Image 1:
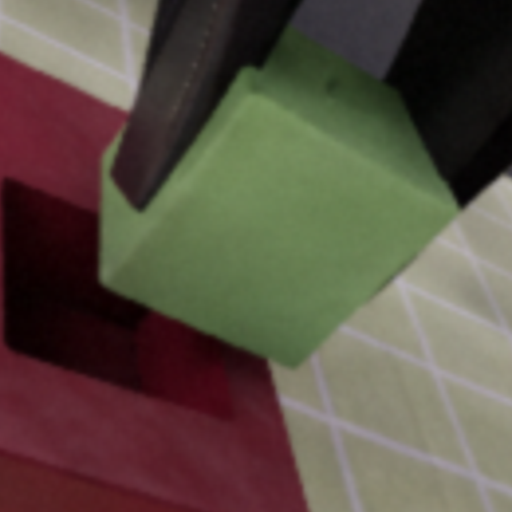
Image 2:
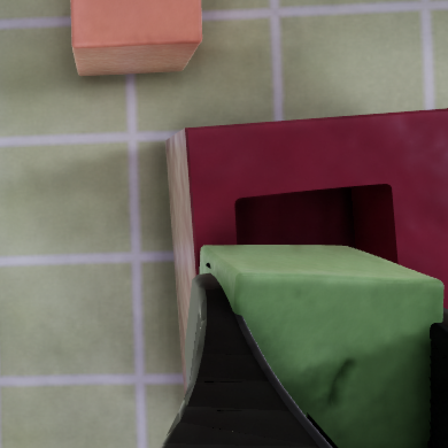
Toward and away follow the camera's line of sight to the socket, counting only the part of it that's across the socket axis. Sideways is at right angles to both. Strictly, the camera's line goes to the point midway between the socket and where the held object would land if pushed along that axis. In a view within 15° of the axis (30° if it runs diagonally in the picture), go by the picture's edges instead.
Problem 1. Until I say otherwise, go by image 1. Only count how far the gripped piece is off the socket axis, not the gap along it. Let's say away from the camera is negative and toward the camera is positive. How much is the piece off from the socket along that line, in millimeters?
-16 mm
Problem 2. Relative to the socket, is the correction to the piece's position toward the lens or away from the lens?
Toward the lens
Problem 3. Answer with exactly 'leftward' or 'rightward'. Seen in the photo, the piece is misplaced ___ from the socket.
rightward
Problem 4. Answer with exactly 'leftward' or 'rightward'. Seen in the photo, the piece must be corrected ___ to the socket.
leftward
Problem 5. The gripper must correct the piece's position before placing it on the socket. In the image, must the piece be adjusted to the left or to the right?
To the left
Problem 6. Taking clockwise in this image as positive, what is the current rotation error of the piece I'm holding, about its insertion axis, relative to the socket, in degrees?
+6°
